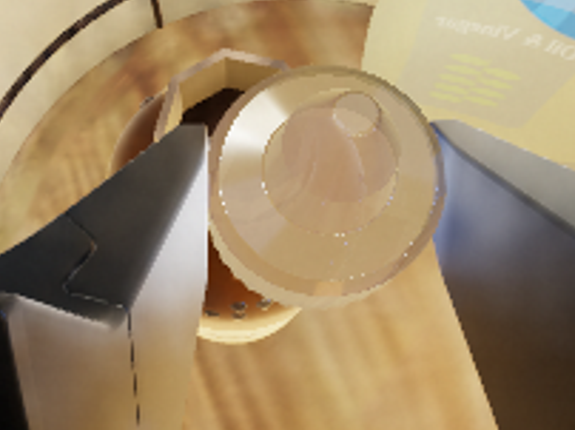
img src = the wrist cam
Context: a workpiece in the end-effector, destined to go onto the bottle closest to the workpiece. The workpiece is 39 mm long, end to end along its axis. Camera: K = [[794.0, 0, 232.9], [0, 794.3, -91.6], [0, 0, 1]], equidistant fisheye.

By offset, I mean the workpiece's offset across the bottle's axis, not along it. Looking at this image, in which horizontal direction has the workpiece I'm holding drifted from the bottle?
To the right.
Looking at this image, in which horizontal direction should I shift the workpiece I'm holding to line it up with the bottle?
To the left.
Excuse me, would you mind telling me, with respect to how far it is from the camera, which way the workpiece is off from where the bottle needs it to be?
Too near the camera
